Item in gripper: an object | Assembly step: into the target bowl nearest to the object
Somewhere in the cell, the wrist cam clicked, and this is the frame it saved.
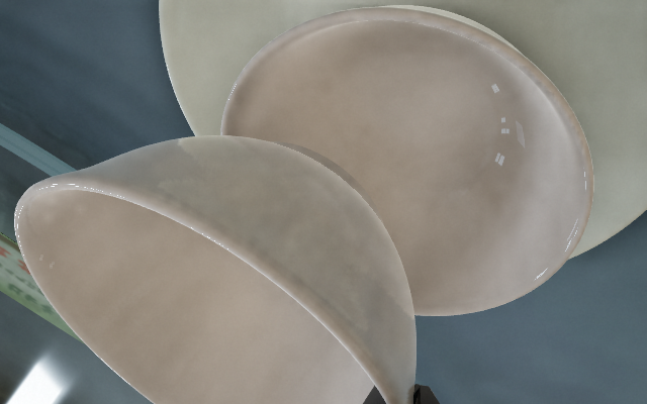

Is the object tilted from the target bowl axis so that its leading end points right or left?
right
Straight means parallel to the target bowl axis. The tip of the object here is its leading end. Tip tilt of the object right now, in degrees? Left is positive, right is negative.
-8.7°
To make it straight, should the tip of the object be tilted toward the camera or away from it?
The tip should be tilted 8.8° away from the camera.
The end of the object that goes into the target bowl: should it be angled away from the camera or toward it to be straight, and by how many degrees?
Away from the camera, 8.8°
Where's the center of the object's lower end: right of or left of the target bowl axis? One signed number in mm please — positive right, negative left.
-20.5
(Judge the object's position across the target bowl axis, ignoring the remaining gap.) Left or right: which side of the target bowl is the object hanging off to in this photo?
left
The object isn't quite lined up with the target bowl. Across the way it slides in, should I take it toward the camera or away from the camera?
toward
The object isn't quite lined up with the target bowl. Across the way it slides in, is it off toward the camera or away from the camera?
away
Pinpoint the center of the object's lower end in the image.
[307, 210]
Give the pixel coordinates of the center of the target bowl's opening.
[392, 188]
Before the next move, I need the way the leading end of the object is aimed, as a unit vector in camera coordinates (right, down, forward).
[0.47, -0.65, 0.60]
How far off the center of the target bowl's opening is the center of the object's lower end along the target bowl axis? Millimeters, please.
14.4 mm
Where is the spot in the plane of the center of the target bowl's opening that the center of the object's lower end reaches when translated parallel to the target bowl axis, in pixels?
[322, 181]
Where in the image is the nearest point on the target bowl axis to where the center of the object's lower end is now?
[381, 218]
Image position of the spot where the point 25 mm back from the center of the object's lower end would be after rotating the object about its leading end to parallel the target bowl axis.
[277, 269]
